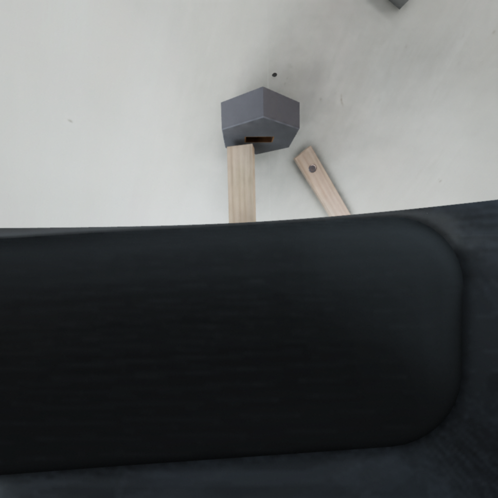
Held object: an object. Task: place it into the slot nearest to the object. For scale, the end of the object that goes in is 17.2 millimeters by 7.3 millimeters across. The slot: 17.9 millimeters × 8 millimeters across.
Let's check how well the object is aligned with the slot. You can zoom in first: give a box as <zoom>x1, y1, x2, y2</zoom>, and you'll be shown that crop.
<zoom>130, 120, 280, 270</zoom>
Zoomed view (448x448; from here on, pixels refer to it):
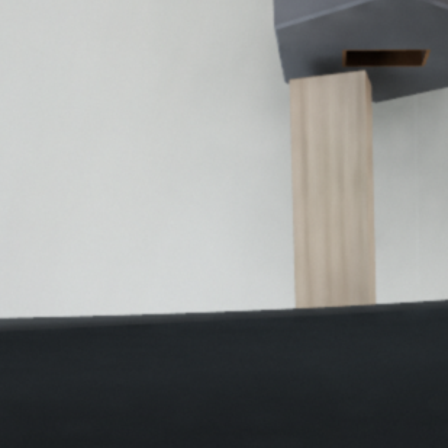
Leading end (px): (330, 81)
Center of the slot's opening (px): (385, 58)
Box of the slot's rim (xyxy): [345, 50, 426, 66]
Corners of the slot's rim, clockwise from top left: (346, 50), (426, 50), (421, 65), (345, 66)
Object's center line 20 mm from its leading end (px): (333, 172)
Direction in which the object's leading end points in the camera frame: [-0.03, -1.00, -0.03]
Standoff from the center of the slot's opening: 6.3 mm
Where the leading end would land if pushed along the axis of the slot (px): (329, 51)

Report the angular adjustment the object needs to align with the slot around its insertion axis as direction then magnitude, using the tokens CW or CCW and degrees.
CW 14

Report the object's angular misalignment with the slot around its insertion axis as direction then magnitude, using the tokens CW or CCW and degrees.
CCW 14

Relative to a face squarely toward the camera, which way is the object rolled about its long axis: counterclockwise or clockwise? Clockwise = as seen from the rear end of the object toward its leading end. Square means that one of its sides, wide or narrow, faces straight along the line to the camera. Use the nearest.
Counterclockwise

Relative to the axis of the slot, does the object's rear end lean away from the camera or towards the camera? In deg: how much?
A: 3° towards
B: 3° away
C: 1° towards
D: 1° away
A

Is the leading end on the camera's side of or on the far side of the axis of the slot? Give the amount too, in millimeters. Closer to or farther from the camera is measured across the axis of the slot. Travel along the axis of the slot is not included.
4.3 mm to the camera's side

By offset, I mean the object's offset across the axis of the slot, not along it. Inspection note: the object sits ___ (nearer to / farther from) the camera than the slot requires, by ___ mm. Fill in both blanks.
Nearer to, 4.3 mm
